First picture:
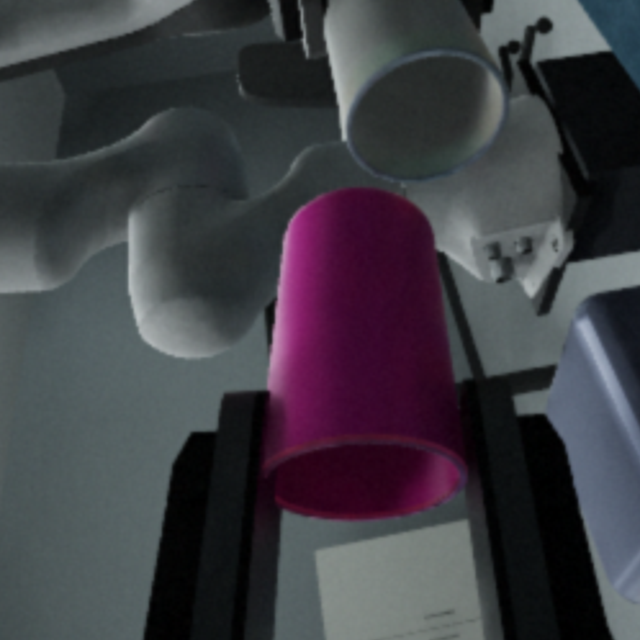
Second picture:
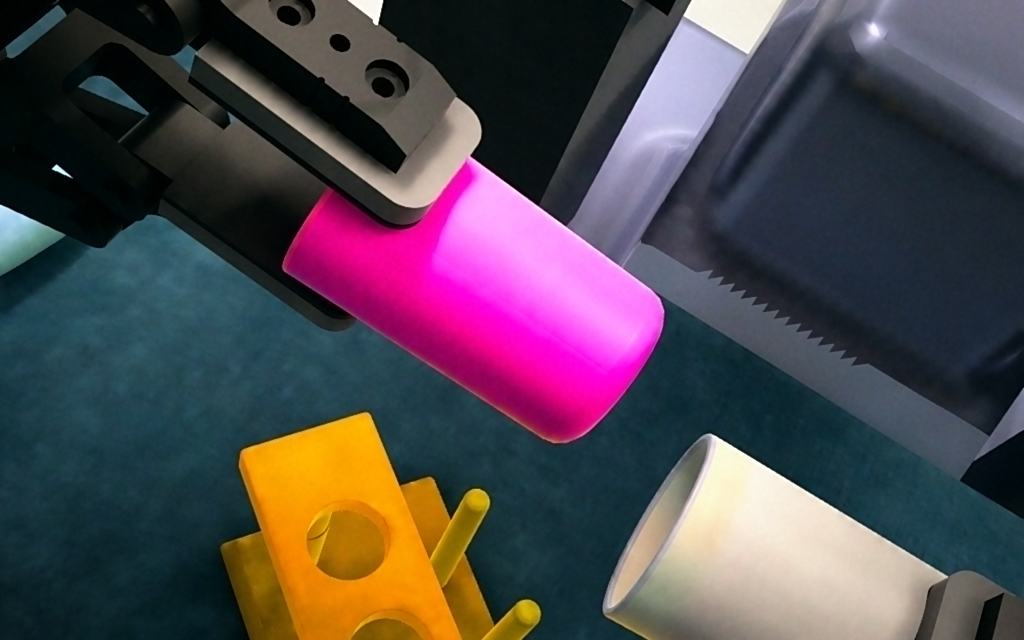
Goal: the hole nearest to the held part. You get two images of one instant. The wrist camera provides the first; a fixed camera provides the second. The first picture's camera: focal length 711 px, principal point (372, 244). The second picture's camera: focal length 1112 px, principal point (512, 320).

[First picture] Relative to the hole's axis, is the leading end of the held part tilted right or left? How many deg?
9° right
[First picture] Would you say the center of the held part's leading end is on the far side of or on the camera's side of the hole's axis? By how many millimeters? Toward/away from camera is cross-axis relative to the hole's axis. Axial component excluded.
4.9 mm to the far side
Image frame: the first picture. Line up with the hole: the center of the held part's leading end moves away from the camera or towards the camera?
Towards
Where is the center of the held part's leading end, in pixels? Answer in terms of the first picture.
(359, 229)
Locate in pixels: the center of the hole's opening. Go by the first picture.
(428, 122)
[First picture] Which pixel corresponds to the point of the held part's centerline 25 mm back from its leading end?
(362, 333)
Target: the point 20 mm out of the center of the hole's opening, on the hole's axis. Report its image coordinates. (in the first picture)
(453, 187)
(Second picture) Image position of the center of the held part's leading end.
(618, 379)
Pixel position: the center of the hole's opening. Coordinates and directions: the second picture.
(656, 522)
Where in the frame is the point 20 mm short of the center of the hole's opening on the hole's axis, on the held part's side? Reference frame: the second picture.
(556, 461)
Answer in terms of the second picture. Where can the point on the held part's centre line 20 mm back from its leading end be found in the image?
(520, 306)
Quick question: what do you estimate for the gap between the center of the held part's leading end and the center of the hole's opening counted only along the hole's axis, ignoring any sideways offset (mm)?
18.9
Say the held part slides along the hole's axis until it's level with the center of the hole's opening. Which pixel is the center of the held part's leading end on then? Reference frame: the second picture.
(718, 439)
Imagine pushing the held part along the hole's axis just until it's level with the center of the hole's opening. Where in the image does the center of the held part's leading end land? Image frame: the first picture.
(344, 166)
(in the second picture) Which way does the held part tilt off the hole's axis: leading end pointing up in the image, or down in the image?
Down
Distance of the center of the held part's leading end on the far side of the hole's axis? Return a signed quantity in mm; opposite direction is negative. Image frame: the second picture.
-11.8
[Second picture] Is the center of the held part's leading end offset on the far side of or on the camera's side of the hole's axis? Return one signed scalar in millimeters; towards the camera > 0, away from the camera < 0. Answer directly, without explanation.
11.8
